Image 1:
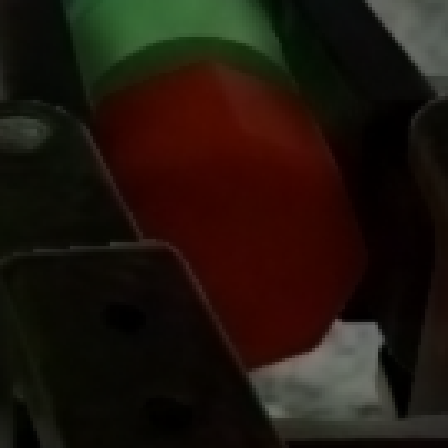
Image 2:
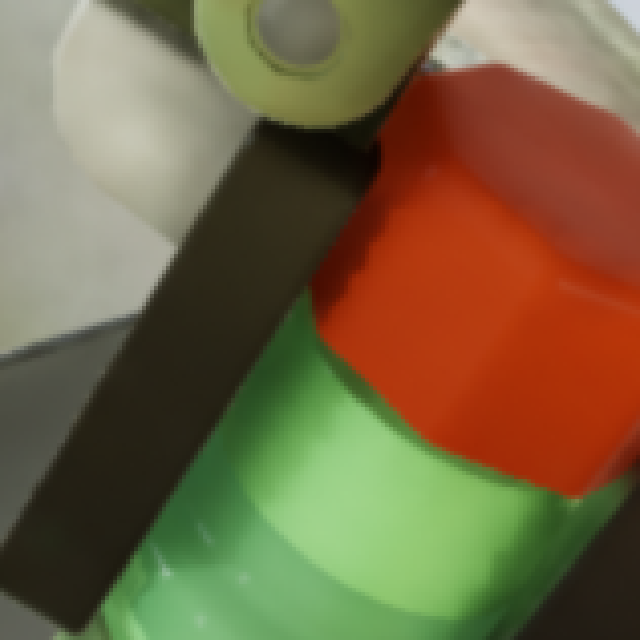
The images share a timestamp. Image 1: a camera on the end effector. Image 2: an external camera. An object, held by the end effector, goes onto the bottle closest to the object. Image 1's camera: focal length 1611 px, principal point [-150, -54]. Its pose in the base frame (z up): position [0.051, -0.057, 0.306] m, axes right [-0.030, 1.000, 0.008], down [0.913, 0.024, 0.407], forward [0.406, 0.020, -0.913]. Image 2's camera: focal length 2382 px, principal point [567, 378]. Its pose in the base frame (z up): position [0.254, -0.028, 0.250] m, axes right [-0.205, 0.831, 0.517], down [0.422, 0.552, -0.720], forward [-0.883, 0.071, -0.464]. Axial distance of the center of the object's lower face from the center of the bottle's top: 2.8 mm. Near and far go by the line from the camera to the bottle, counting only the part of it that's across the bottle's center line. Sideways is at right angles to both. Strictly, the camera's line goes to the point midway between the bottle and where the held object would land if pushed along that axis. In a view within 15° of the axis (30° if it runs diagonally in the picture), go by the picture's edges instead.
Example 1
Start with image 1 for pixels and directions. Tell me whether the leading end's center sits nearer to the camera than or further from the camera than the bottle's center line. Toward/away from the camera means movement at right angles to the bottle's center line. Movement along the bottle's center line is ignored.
further
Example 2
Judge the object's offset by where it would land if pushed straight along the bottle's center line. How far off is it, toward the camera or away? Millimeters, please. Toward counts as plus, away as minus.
-2.4 mm
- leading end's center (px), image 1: [195, 182]
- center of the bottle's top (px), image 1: [188, 143]
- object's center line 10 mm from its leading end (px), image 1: [220, 246]
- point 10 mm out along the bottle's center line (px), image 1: [211, 203]
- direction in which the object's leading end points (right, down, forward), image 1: [-0.01, -0.40, 0.92]
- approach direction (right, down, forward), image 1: [-0.01, -0.41, 0.91]
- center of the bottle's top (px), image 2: [458, 364]
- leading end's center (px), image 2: [476, 351]
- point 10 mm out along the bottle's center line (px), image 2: [541, 243]
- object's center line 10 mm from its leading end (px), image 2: [563, 226]
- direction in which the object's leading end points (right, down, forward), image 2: [-0.52, 0.72, 0.46]
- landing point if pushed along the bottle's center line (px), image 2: [453, 384]
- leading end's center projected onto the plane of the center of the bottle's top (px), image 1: [189, 166]
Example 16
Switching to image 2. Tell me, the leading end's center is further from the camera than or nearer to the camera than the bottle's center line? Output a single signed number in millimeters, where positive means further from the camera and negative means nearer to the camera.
-2.4
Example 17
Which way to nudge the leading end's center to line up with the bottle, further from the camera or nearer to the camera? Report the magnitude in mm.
further, 2.4 mm
